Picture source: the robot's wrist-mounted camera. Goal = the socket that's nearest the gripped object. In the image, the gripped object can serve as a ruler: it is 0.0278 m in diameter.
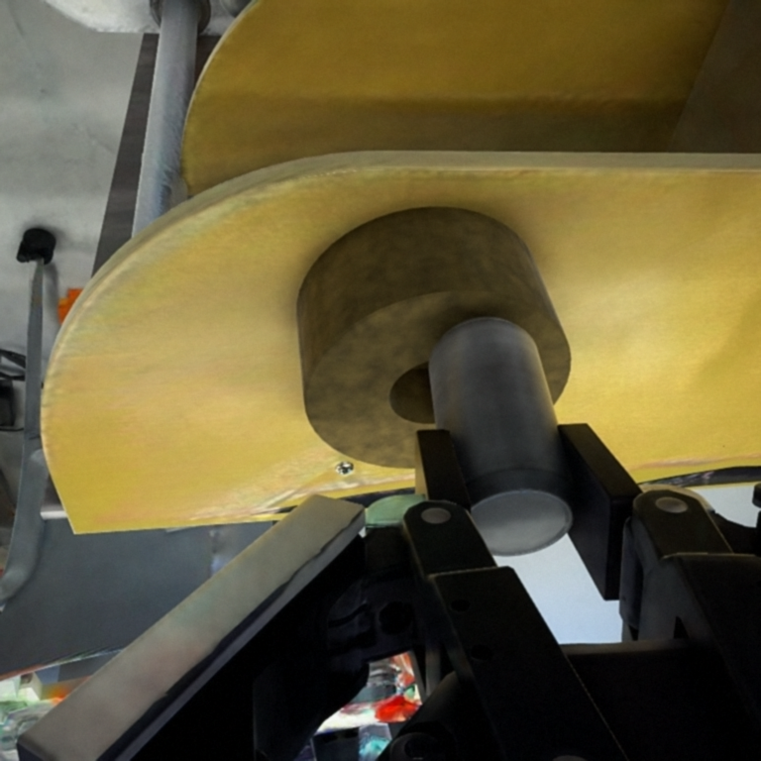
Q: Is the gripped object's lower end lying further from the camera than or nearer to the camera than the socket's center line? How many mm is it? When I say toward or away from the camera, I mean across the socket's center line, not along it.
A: Nearer, 19 mm
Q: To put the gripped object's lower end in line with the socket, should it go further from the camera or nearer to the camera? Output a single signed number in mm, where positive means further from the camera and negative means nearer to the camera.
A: 19
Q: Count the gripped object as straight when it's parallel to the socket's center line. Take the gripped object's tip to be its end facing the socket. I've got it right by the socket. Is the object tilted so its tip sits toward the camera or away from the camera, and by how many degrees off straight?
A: Tip away from the camera, 7°
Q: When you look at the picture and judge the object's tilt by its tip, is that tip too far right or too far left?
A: The tip is too far right.
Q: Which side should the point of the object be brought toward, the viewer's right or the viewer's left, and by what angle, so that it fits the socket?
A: The viewer's left, 4°
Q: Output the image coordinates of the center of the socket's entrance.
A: x=439, y=392
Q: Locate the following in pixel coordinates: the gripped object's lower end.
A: x=481, y=352
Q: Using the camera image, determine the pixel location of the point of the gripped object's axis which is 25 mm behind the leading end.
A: x=495, y=423
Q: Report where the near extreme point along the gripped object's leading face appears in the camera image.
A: x=472, y=316
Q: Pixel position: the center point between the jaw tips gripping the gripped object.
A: x=501, y=458
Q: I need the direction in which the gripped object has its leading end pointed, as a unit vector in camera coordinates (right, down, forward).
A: [-0.04, -0.69, 0.72]
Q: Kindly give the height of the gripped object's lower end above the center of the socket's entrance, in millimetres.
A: 6 mm
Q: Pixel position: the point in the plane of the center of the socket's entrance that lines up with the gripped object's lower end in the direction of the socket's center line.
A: x=475, y=335
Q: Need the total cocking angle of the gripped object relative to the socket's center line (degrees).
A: 8°
